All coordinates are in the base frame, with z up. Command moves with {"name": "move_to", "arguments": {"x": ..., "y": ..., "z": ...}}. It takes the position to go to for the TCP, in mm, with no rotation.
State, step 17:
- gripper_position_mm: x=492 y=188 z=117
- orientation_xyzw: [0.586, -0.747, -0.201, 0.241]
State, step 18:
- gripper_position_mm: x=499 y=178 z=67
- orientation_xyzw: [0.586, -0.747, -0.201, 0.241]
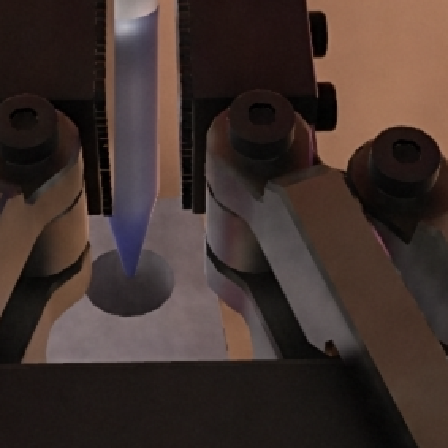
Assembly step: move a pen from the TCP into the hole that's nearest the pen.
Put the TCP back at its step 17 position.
{"name": "move_to", "arguments": {"x": 492, "y": 188, "z": 117}}
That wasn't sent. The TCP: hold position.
{"name": "move_to", "arguments": {"x": 499, "y": 178, "z": 67}}
